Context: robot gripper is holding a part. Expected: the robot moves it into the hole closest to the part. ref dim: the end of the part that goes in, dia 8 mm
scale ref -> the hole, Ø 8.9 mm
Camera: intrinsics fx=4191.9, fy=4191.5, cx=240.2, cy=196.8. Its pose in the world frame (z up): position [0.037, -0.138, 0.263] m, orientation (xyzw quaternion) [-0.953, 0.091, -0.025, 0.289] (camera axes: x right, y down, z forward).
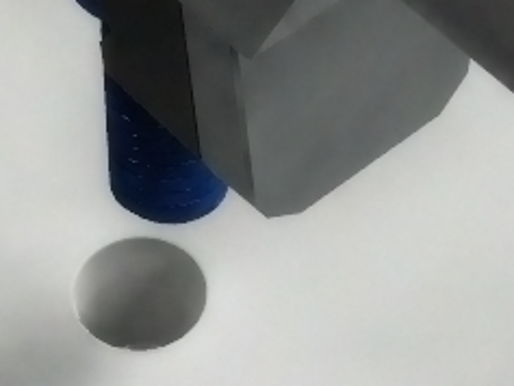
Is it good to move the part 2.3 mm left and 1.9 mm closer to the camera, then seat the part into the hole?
Not yet. Tilt the part's top 9° closer to the camera, pivoting on its leading end. Then make that move, and guide it straight in.
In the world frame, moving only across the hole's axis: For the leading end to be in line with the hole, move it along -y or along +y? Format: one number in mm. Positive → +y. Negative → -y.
-1.5
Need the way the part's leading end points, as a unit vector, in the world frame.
[-0.02, -0.15, -0.99]
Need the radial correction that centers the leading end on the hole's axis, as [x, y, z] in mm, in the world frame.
[-2.6, -1.5, 0.0]
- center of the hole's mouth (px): (139, 292)
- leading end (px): (169, 183)
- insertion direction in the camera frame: [0.01, 0.55, 0.83]
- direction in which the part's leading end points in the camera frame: [0.02, 0.68, 0.74]
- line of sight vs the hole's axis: 32°
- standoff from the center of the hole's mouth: 10.4 mm
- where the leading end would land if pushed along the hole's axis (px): (172, 268)
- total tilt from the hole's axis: 9°
